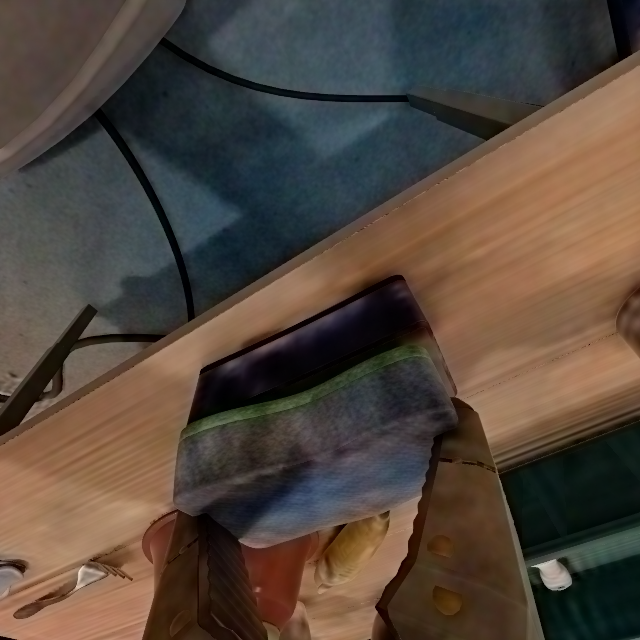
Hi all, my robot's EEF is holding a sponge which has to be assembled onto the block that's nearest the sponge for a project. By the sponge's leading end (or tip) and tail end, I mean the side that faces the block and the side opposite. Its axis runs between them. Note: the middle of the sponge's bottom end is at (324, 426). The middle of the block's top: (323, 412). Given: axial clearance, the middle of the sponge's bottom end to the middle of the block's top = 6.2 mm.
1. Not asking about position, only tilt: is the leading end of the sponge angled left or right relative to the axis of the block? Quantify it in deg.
left, 3 degrees
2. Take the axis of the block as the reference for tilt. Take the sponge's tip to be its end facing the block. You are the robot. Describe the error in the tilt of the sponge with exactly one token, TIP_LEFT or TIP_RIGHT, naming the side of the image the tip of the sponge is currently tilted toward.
TIP_LEFT
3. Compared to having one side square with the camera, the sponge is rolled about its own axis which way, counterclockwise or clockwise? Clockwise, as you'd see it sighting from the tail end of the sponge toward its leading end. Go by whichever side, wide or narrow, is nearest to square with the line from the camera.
counterclockwise
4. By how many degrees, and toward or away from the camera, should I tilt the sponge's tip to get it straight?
6 degrees, away from the camera.
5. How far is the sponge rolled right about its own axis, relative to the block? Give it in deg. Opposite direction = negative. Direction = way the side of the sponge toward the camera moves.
6
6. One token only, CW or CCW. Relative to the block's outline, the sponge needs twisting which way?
CCW
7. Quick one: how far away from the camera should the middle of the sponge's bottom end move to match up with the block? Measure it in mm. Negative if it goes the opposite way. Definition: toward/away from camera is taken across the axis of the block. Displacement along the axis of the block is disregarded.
-2.8
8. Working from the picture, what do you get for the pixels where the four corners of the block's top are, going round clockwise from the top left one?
(181, 428), (427, 319), (460, 398), (247, 480)
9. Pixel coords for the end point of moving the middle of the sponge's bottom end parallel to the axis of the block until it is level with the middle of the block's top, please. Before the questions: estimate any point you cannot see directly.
(323, 416)
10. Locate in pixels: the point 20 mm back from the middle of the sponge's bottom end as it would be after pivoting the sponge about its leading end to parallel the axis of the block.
(329, 463)
